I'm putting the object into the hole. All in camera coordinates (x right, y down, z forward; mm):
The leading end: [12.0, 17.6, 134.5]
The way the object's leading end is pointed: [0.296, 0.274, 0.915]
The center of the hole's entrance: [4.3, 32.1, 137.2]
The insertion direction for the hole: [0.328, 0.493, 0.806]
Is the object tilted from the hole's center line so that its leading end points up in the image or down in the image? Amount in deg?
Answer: Up, 14 degrees

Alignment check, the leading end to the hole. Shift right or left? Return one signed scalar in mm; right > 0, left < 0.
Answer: -10

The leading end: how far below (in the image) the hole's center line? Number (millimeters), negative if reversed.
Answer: -11

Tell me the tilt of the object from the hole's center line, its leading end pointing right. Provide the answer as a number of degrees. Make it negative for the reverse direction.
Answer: -1
